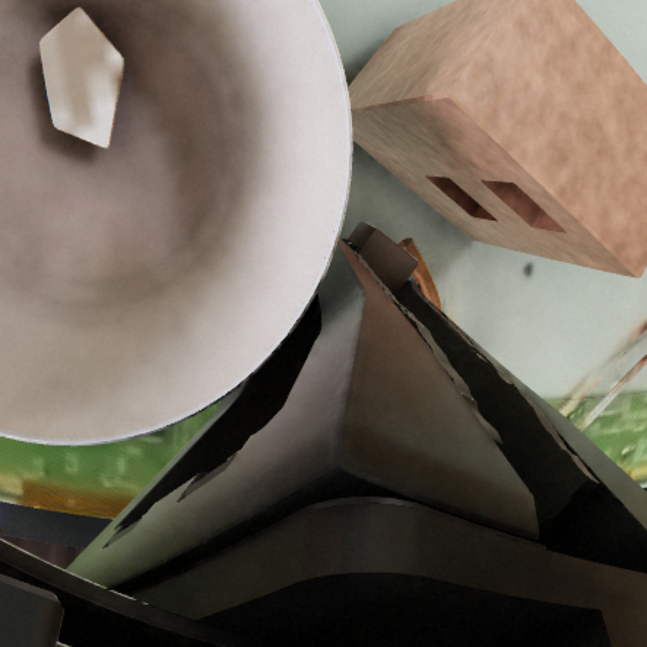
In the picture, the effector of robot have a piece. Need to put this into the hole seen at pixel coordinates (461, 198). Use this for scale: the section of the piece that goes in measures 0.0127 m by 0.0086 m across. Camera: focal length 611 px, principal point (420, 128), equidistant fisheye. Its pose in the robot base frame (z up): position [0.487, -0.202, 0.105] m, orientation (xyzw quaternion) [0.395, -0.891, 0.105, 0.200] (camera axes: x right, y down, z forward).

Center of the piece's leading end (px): (390, 240)
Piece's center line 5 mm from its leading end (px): (375, 260)
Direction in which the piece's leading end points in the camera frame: [0.59, -0.77, 0.23]
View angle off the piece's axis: 87°
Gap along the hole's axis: 16.3 mm
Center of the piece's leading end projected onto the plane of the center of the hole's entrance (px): (436, 175)
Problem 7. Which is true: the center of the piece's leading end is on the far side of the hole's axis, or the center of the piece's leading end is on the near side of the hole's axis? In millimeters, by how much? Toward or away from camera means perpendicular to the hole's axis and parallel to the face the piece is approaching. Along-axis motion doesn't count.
Near side, 4.2 mm
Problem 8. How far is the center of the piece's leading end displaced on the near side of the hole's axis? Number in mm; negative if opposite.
4.2
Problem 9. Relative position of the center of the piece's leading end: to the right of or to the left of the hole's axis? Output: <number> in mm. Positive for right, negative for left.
-7.0
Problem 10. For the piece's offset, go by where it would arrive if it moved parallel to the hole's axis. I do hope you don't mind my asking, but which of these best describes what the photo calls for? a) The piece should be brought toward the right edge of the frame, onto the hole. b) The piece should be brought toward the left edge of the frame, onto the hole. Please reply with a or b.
a
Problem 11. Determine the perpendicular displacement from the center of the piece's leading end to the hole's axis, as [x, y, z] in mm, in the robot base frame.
[-8.0, -1.2, -0.8]
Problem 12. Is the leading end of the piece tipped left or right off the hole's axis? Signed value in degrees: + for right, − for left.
2
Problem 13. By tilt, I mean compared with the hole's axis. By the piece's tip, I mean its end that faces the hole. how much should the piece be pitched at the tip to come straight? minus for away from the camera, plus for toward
-4°
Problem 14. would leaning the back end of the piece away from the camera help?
no
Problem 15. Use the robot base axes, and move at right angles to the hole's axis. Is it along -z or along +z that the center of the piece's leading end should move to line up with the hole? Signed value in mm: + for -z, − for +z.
0.8
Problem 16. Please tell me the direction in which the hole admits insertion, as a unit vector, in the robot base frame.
[0.15, -0.99, 0.00]
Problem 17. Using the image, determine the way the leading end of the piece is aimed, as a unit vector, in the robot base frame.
[0.15, -0.99, 0.08]
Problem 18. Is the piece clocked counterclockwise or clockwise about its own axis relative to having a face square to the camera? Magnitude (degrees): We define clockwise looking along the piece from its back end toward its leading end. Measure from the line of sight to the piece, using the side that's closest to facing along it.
Clockwise, 26°
